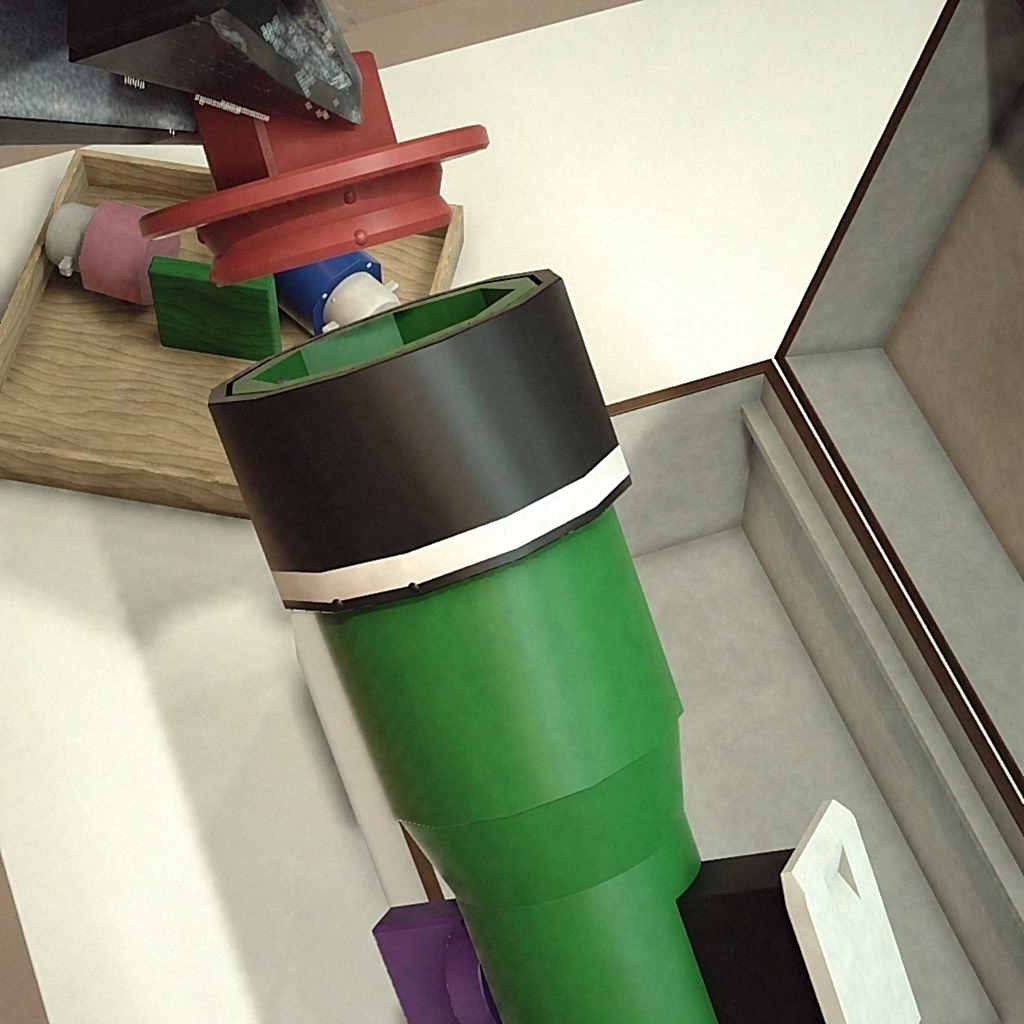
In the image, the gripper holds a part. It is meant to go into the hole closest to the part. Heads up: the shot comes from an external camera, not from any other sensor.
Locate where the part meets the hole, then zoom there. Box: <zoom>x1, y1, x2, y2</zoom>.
<zoom>80, 40, 590, 550</zoom>
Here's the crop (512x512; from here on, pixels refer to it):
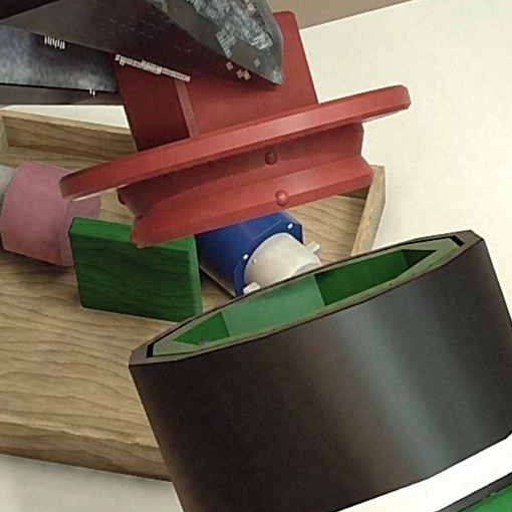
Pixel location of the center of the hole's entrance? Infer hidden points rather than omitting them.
(304, 295)
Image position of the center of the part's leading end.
(256, 215)
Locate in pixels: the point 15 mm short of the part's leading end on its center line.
(230, 125)
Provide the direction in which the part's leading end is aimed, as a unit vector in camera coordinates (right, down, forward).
[0.26, 0.95, 0.14]
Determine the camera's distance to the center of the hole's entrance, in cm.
36.8 cm
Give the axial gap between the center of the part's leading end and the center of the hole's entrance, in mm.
14.4 mm
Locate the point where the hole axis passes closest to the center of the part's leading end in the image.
(274, 210)
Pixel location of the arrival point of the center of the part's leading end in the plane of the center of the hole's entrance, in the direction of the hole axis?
(286, 299)
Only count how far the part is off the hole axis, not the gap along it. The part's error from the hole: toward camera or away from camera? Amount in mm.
Away from camera, 2.2 mm.
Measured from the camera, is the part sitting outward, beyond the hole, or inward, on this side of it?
Outward
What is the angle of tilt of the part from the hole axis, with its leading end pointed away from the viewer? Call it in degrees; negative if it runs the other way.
-4
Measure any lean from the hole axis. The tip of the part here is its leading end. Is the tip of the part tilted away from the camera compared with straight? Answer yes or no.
no
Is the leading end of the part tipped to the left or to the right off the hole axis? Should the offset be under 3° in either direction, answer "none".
left
